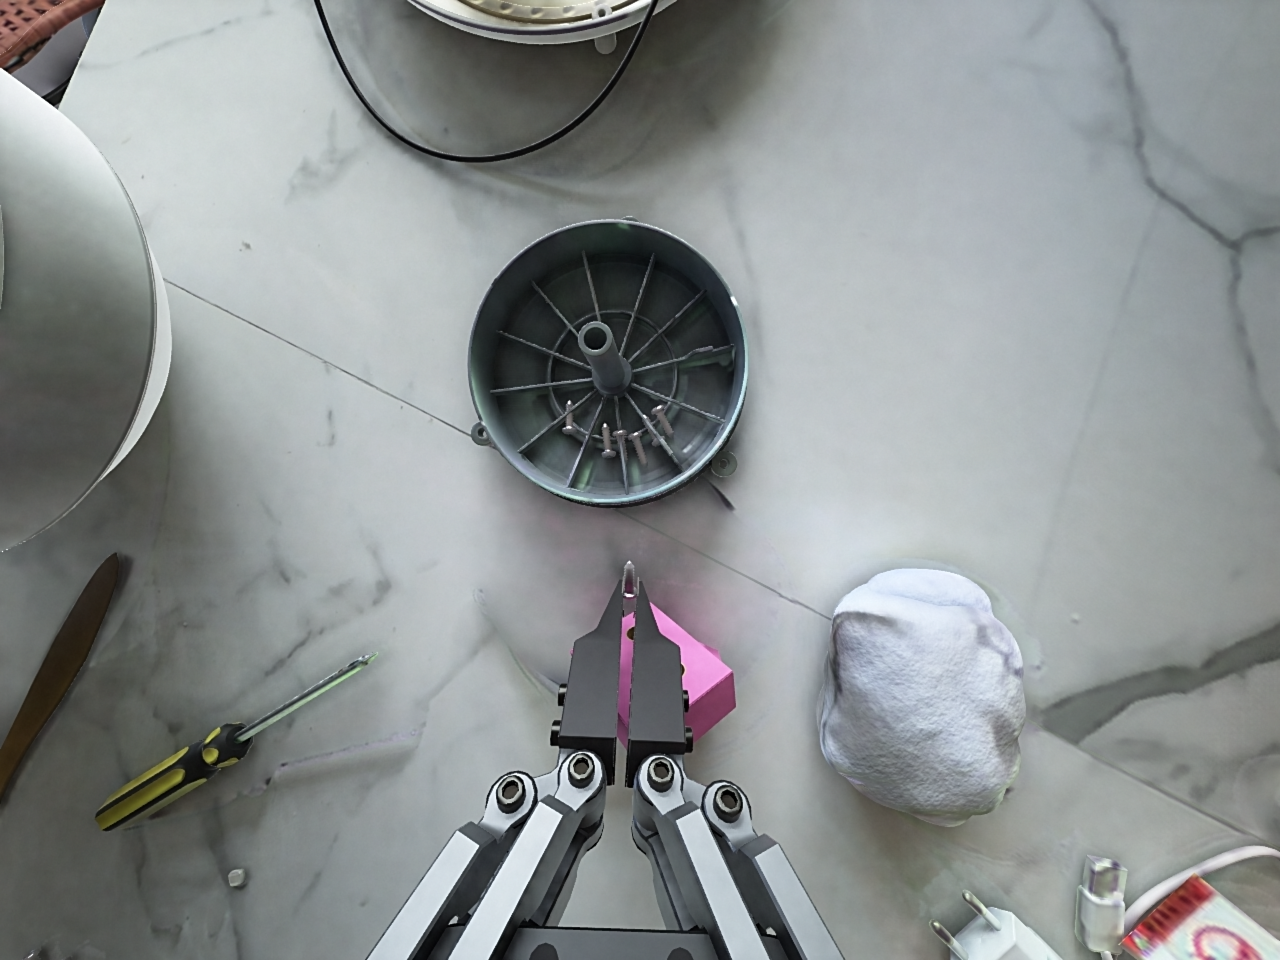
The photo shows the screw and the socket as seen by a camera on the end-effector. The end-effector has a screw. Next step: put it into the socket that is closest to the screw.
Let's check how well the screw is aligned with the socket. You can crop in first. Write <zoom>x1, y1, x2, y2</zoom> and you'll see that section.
<zoom>570, 550, 710, 690</zoom>
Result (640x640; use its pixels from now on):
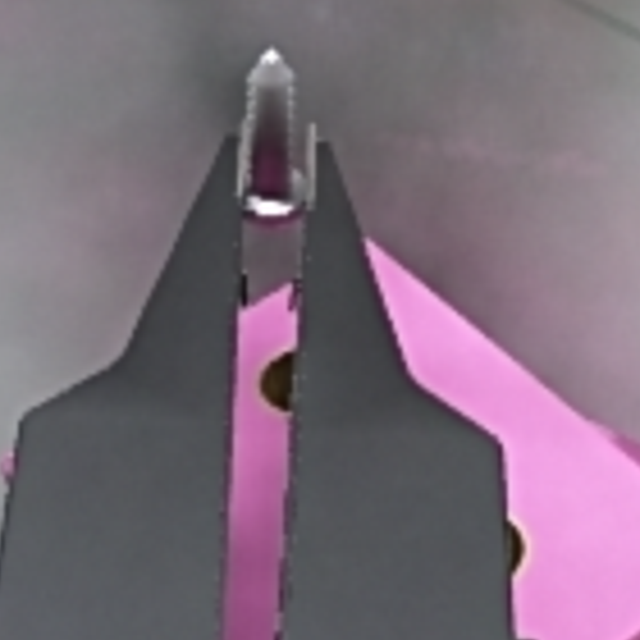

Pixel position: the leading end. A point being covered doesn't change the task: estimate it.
(271, 211)

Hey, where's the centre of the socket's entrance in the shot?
(301, 379)

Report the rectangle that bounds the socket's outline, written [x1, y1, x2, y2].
[260, 347, 343, 411]

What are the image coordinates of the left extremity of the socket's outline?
(259, 388)

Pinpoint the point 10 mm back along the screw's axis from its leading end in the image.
(271, 108)

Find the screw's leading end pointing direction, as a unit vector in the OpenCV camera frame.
[-0.01, 0.90, 0.44]

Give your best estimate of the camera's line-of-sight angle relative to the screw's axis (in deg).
49

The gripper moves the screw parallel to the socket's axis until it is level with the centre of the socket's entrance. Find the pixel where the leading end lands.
(298, 348)

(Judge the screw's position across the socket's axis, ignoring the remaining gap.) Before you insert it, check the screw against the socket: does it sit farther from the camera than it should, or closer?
Farther

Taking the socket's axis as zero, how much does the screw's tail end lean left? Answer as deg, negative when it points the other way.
-9

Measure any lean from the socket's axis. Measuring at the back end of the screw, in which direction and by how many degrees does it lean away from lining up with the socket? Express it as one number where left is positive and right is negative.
-9°

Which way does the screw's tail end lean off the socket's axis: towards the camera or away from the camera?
Towards

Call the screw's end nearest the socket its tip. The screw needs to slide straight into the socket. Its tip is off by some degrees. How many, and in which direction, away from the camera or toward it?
3 degrees, away from the camera.
